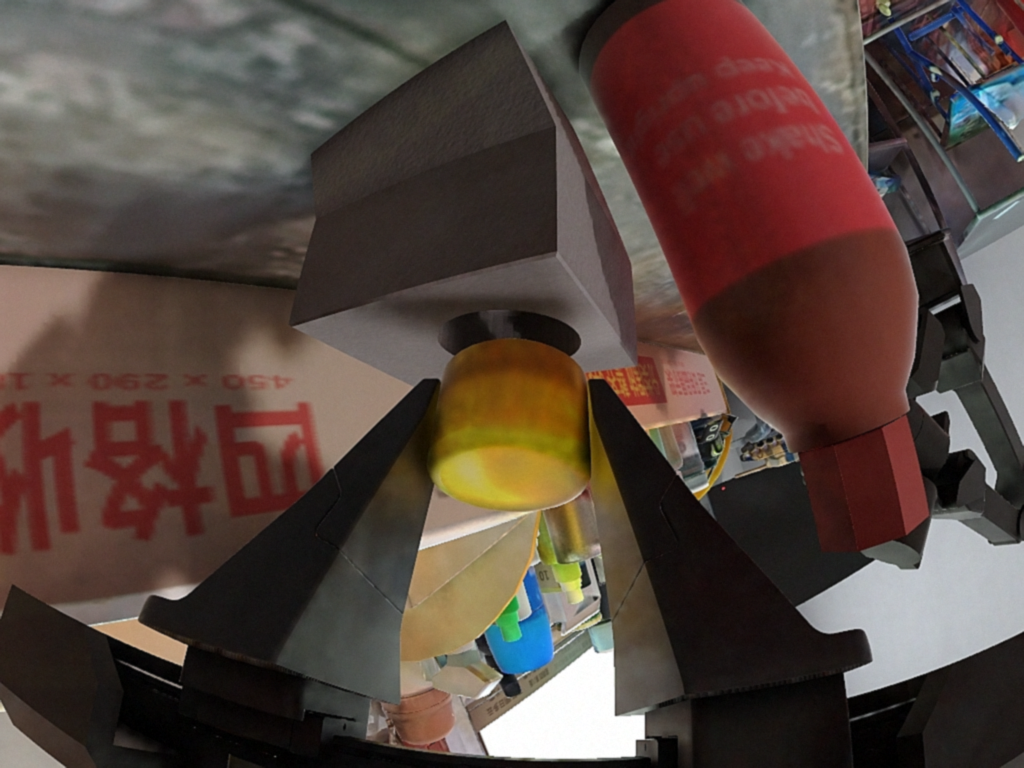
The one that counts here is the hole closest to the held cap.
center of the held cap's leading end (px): x=514, y=382
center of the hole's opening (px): x=508, y=342
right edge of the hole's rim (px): x=580, y=346
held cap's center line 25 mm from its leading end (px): x=508, y=477
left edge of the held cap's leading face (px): x=445, y=378
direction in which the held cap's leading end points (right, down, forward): [0.06, -0.78, 0.62]
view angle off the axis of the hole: 67°
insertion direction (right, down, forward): [0.04, -0.95, 0.31]
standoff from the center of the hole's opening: 1.02 cm
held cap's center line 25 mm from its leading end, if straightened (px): x=510, y=488
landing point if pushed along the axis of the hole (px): x=516, y=342
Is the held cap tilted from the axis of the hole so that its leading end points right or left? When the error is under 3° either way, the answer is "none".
none
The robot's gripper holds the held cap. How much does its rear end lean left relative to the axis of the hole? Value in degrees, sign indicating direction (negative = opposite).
1
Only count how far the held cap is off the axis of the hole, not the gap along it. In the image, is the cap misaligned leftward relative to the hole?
No
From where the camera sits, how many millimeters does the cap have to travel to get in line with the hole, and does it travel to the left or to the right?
1.9 mm, to the left
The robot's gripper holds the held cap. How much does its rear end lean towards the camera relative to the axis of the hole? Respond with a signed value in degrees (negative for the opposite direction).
20
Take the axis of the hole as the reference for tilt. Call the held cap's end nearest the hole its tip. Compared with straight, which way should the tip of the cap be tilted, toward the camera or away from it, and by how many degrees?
Toward the camera, 20°
